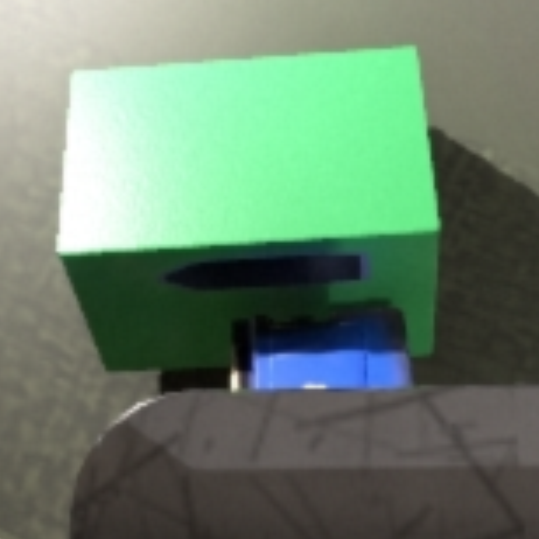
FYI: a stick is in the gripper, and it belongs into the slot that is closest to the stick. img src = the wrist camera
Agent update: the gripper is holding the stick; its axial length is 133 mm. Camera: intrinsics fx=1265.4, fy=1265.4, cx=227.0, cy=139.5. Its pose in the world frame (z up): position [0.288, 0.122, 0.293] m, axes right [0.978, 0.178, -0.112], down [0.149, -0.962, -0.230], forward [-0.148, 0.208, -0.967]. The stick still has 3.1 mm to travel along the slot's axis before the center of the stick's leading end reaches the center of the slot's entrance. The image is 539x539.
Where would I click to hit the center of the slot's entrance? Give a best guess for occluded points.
[262, 272]

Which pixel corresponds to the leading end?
[316, 318]

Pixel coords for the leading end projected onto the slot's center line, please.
[262, 287]

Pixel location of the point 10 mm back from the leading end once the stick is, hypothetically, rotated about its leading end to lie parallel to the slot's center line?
[319, 364]

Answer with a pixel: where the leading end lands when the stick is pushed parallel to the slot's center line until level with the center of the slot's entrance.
[315, 303]

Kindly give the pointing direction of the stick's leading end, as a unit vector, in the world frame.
[-0.20, 0.77, -0.61]

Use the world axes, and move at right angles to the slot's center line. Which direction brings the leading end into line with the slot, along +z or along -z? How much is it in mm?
12 mm +z

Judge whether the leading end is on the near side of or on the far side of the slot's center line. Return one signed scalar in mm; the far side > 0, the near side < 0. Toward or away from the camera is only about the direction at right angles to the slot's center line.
13

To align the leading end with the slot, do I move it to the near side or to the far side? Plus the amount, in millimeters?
13 mm to the near side

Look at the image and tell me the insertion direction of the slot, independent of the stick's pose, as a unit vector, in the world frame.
[-0.22, 0.89, -0.39]

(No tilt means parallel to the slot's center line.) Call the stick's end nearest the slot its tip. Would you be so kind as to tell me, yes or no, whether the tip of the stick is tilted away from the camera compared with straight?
Yes

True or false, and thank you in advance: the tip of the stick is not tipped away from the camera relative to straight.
False

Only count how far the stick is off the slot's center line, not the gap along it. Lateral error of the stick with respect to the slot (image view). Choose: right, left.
Right

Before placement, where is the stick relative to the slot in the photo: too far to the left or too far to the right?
It's too far to the right.

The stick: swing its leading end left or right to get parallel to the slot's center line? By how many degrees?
0 deg

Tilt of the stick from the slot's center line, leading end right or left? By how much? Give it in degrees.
0 deg

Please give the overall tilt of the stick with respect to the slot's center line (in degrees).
14
